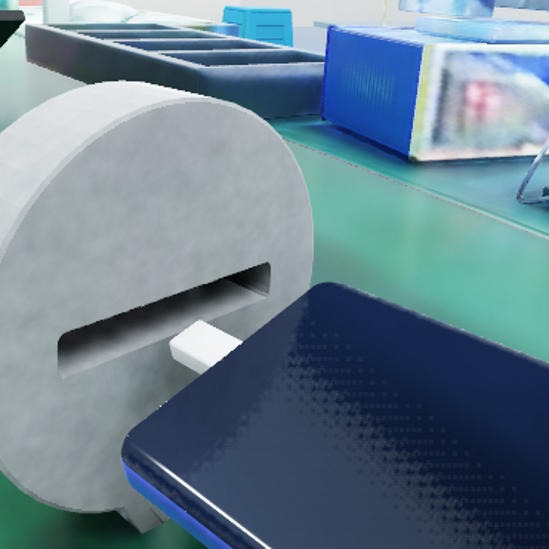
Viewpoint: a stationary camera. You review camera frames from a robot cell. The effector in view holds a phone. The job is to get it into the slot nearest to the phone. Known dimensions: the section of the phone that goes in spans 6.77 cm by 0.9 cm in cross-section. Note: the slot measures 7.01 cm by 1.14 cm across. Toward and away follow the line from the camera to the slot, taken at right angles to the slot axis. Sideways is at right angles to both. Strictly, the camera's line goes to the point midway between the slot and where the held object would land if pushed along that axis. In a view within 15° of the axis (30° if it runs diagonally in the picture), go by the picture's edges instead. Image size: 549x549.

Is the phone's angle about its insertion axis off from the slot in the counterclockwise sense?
Yes.

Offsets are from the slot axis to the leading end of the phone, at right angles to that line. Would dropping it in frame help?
No

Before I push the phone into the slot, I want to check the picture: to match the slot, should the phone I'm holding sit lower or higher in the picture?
higher
